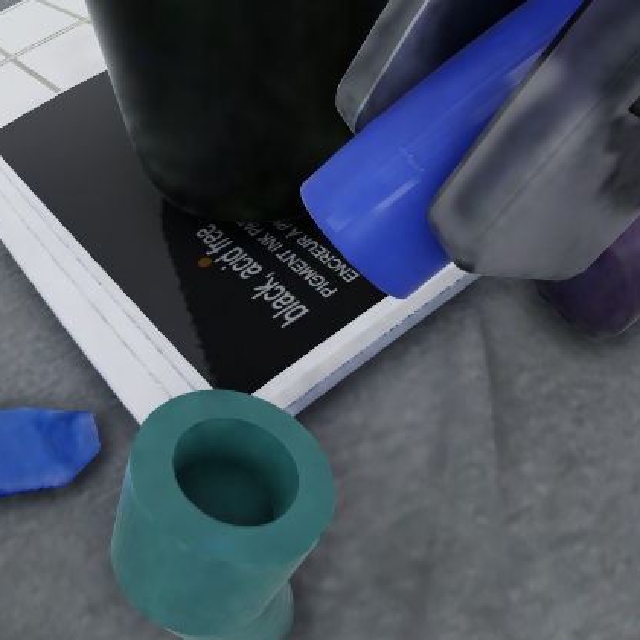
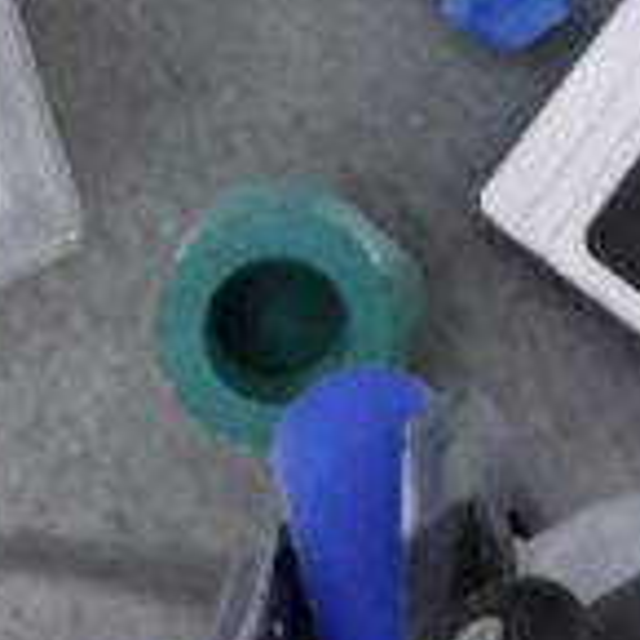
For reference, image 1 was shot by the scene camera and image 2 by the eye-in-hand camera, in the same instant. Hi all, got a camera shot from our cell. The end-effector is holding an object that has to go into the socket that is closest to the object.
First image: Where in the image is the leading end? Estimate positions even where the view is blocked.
[354, 241]
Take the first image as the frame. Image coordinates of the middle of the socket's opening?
[237, 468]
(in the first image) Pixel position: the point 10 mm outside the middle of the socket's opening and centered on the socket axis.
[259, 423]
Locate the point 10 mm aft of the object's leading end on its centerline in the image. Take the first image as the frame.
[422, 183]
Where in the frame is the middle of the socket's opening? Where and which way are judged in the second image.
[276, 330]
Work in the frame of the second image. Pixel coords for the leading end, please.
[356, 437]
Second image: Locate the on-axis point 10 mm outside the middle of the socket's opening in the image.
[275, 354]
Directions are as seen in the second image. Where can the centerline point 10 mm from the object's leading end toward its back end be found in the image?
[381, 513]
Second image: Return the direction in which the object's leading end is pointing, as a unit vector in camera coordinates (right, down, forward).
[-0.22, -0.38, 0.90]
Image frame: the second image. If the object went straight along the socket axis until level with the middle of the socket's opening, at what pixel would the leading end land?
[342, 339]
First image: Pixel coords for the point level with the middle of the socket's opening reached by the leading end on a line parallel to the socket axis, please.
[258, 430]
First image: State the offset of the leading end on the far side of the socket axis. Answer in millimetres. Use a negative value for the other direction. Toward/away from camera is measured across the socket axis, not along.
8.2
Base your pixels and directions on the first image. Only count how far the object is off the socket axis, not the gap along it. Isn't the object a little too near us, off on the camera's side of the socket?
No
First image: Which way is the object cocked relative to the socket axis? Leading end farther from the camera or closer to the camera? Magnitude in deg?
13° closer
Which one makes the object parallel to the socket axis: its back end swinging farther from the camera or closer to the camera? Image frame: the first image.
Closer
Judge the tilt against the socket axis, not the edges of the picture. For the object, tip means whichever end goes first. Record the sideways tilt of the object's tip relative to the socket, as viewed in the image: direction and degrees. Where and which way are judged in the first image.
Left, 21°
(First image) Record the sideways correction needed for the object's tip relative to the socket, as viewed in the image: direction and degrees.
Right, 21°
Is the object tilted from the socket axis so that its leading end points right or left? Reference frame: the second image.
Left
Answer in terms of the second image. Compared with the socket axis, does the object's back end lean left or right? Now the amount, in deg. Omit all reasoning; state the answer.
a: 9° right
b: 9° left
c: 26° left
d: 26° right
a
